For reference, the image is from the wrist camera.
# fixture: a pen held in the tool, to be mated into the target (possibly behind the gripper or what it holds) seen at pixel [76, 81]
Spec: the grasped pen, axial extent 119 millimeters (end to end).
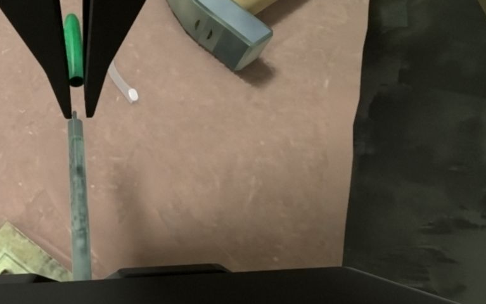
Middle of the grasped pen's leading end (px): [74, 111]
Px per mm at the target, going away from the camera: 1.3
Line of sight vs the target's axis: 50 deg
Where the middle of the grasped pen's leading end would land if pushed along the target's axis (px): [72, 81]
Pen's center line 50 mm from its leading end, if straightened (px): [81, 209]
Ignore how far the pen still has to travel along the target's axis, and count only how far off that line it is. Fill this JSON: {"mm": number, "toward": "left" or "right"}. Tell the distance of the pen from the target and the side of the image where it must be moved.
{"mm": 2, "toward": "right"}
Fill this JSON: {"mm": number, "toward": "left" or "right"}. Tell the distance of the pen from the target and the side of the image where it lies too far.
{"mm": 2, "toward": "left"}
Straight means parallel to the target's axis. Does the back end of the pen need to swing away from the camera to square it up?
Yes
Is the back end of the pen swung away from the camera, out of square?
No
